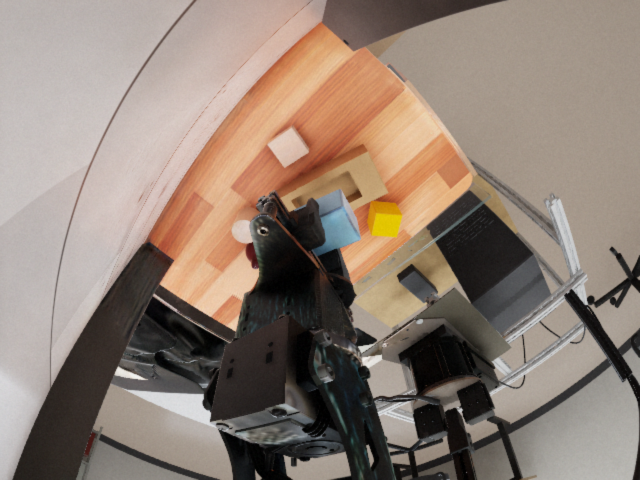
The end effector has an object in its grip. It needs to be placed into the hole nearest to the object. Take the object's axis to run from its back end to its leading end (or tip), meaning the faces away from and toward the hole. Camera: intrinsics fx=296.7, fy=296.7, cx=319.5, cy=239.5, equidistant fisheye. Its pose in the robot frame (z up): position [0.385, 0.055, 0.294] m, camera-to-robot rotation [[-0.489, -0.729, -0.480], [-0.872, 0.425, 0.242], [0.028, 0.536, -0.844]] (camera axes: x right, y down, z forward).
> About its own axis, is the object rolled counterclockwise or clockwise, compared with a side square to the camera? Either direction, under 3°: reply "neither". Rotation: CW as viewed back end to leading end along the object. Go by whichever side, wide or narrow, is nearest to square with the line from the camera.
counterclockwise
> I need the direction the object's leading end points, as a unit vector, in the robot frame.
[0.00, -0.03, -1.00]
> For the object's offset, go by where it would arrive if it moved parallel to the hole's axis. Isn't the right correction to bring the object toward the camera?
No
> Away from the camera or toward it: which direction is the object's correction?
Away from the camera.
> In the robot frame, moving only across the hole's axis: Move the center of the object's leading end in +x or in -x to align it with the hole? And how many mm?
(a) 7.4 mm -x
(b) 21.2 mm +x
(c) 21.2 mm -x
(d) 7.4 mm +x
c
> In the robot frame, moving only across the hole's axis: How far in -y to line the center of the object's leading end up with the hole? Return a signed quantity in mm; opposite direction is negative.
5.0
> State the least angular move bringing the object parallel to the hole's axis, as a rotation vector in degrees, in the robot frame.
[2, 0, 0]
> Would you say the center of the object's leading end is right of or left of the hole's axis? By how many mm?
13.7 mm left
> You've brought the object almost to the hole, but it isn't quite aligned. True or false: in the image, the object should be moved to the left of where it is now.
False
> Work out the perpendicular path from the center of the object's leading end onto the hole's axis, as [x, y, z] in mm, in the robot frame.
[-21.2, -5.0, 0.0]
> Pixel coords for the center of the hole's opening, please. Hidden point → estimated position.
(326, 198)
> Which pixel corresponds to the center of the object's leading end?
(311, 220)
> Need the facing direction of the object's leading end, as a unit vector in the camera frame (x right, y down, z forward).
[0.00, -0.55, 0.84]
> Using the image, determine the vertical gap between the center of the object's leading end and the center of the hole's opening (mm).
74.0
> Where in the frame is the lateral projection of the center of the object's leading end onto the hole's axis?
(331, 238)
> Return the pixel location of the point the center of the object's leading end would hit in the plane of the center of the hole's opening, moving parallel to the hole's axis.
(311, 183)
